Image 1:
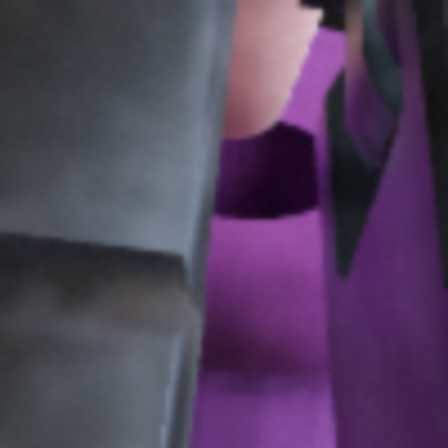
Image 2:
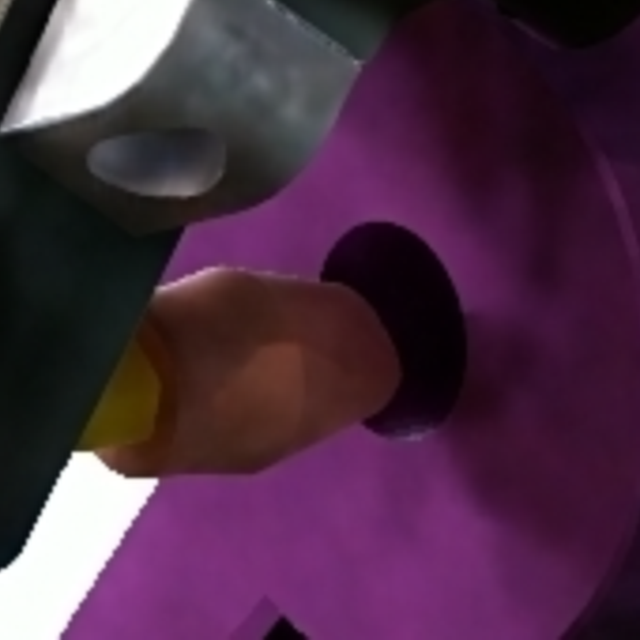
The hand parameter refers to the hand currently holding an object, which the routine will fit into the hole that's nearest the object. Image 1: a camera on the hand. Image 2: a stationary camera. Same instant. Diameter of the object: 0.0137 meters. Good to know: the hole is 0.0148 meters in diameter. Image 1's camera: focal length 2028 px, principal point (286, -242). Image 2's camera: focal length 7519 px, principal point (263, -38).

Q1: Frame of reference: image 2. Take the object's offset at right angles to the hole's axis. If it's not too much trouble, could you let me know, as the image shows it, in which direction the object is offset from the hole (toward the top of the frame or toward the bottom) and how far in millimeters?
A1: Toward the bottom of the frame, 0.8 mm

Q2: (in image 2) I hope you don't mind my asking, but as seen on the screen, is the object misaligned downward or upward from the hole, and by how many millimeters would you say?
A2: Downward, 0.8 mm

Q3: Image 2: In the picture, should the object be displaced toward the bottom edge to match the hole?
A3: No

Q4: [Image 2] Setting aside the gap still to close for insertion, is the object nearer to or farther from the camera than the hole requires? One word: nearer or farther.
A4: nearer
